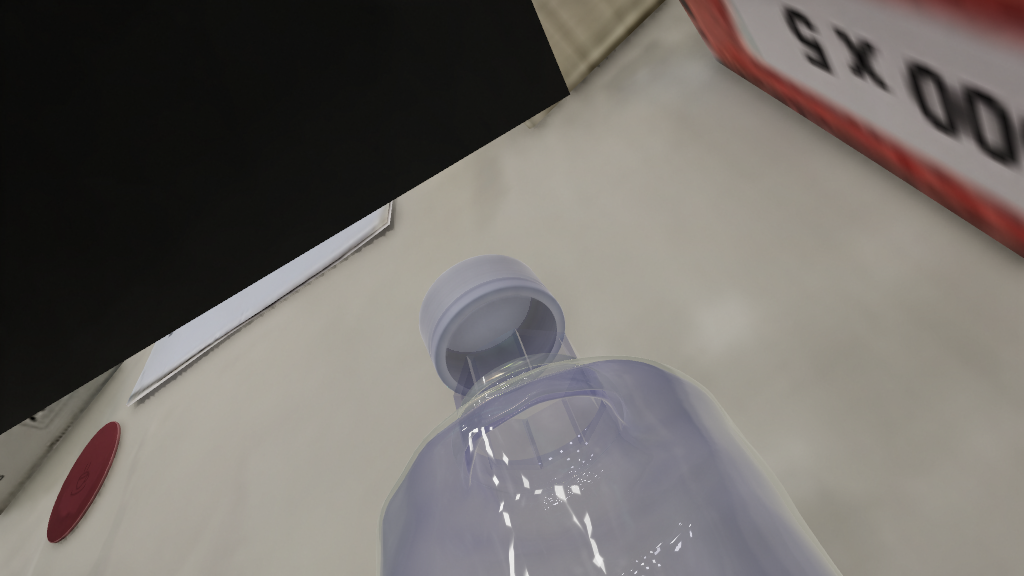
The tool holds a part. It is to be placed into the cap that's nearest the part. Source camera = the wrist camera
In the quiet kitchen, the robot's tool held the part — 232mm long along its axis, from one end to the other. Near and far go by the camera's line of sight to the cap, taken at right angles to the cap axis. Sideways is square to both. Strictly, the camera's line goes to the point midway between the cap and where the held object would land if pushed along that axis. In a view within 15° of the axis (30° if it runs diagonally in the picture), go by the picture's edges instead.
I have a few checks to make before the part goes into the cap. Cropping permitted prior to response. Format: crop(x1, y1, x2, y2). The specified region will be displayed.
crop(250, 166, 660, 576)
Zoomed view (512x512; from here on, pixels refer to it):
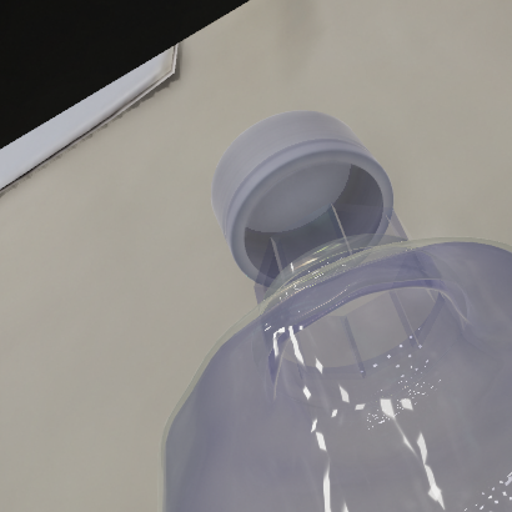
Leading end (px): [337, 266]
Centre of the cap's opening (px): [315, 224]
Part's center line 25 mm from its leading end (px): [387, 407]
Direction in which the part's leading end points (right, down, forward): [-0.24, -0.58, 0.78]
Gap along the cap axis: 17.5 mm
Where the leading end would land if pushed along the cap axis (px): [297, 199]
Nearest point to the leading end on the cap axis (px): [356, 290]
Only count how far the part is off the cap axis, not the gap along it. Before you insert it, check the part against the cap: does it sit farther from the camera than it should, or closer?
Closer
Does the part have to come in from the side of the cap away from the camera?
No
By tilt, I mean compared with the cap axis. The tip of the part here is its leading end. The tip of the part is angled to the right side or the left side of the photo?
It is angled to the right side.
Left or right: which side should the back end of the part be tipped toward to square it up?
Right
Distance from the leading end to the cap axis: 7.2 mm
